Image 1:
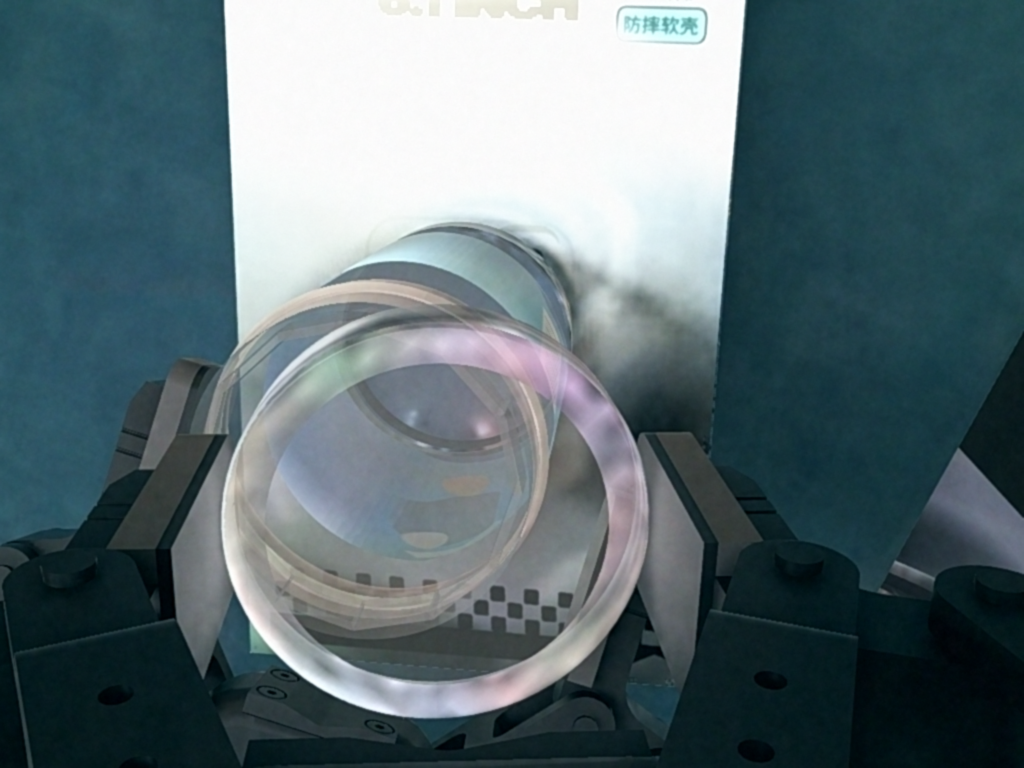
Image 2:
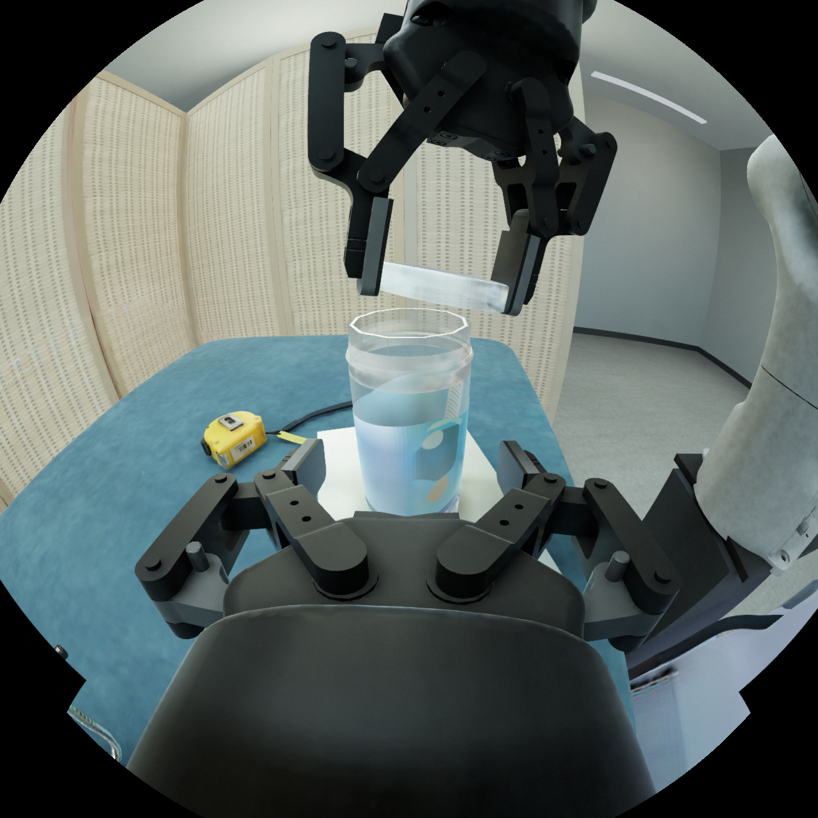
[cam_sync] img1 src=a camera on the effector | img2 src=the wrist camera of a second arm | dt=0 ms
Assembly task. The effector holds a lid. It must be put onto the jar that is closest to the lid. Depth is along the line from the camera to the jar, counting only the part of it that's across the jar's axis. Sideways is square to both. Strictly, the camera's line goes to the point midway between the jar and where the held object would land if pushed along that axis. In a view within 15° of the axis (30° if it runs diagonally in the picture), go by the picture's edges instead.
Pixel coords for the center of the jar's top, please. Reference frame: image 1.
(355,476)
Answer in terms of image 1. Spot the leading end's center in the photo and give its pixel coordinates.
(438,501)
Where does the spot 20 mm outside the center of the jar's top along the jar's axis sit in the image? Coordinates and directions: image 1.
(319,529)
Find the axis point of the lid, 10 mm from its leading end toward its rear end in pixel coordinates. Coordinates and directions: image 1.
(439,528)
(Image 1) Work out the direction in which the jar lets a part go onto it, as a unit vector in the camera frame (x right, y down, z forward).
[0.10, -0.26, 0.96]
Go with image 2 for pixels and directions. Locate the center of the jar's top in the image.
(408,320)
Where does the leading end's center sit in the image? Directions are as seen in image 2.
(439,295)
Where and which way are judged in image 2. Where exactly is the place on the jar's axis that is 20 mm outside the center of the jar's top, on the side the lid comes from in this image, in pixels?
(407,273)
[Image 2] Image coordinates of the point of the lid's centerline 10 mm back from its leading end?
(444,273)
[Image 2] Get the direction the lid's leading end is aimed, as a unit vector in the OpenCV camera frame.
[-0.16, 0.88, 0.45]
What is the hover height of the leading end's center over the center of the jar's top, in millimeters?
10 mm
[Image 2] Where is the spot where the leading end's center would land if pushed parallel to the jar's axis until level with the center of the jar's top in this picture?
(439,317)
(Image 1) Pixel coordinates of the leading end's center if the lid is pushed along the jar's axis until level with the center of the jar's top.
(449,477)
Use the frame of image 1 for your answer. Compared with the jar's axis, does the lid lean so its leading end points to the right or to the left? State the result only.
Left
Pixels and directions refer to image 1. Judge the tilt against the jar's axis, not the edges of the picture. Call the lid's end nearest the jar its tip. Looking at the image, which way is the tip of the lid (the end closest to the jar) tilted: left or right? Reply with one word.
left
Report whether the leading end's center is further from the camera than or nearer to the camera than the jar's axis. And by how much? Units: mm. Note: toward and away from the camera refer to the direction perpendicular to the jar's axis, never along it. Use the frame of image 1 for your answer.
Nearer, 7 mm
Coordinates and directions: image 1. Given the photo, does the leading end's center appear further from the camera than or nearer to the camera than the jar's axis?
Nearer
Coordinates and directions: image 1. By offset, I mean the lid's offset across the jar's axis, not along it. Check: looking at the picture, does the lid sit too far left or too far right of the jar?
Too far right
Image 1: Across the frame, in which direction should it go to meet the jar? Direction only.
left
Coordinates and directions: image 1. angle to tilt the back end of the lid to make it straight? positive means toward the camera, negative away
-6°
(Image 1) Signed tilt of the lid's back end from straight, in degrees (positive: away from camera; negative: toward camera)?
-6°
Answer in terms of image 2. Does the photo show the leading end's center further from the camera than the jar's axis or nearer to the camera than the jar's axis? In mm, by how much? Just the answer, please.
Further, 5 mm
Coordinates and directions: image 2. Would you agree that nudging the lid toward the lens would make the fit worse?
No
